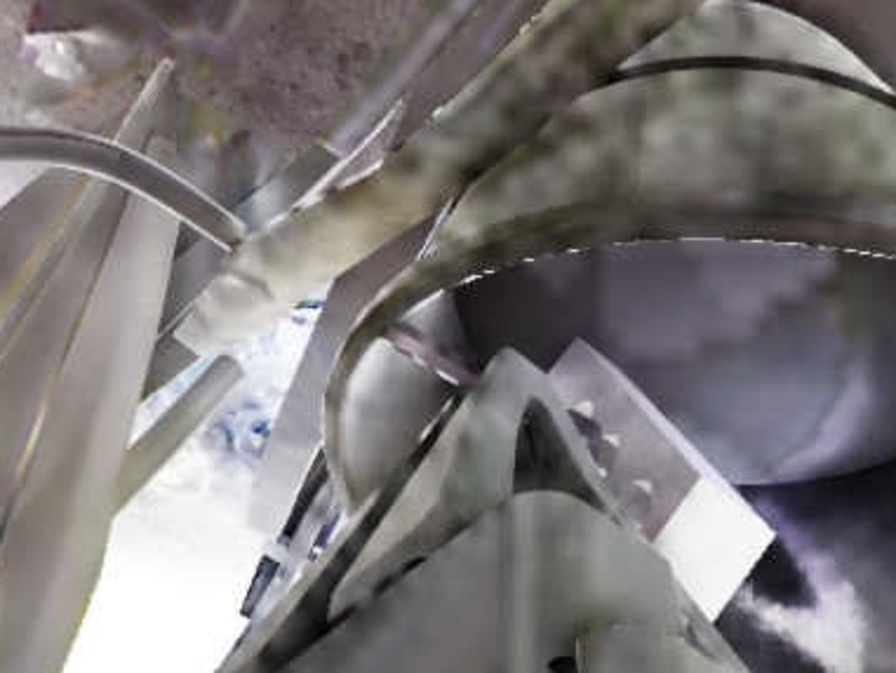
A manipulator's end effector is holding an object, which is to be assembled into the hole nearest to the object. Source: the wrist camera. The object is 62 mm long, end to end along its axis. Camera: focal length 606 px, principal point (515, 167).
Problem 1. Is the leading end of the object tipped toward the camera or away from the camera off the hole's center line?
Away
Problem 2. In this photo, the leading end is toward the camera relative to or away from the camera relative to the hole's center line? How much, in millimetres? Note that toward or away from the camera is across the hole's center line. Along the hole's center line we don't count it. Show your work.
Leading end at (586, 445), hole at (601, 457)
Gap along the axis ≈ 9.5 mm
Pushed straight in, it lands at (614, 467)
Its miss has a component of 16.8 px toward the camera
Scale that way ≈ 2.1 px/mm
Offset = 16.8 / 2.1 = 8.0 mm
Answer: Toward, 8.0 mm
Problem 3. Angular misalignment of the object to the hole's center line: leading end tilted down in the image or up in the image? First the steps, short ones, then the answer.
Leading end at (586, 445)
50 mm back along its center line: (428, 352)
If it were straight, that would be at (431, 325)
The difference has a component of 22.5 px down in the image
At about 4.56 px/mm, that's 22.5 / 4.56 = 4.9 mm
Its back end leans asin(4.9 / 50) = 6° that way, so its leading end points up in the image
Answer: Up
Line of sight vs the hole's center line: 60 degrees
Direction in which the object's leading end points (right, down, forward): [0.74, 0.57, 0.35]
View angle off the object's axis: 51 degrees
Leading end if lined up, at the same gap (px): (574, 436)
